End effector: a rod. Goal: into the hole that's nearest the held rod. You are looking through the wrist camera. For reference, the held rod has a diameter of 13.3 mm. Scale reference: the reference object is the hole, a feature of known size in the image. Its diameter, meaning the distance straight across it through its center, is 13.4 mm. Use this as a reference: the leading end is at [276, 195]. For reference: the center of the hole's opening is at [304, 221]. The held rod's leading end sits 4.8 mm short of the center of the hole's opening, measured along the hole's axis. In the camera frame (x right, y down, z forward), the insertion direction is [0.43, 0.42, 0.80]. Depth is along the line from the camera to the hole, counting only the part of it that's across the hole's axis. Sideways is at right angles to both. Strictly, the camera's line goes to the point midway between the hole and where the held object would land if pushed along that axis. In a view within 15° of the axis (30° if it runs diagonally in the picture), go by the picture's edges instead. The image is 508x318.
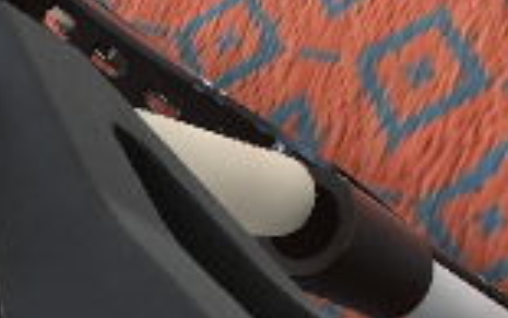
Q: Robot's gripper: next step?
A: Tilt the rod's back end 6° up in the image and 19° away from the camera, pivoting on its leading end. Move the rod 1 mm down in the image and 4 mm towards the camera. Then push it straight in.

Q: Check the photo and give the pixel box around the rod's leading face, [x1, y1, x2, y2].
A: [238, 155, 314, 235]

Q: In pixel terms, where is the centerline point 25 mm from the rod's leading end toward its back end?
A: [227, 185]

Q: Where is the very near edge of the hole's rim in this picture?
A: [333, 239]

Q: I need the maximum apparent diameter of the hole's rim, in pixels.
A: 81 px

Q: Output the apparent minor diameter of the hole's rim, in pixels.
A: 67 px

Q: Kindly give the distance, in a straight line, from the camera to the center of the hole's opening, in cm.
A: 19.0 cm

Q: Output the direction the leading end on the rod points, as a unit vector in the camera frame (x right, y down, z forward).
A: [0.22, 0.19, 0.96]

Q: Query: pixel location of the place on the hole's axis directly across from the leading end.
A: [290, 213]

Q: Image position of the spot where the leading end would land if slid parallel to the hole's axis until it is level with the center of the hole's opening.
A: [290, 203]
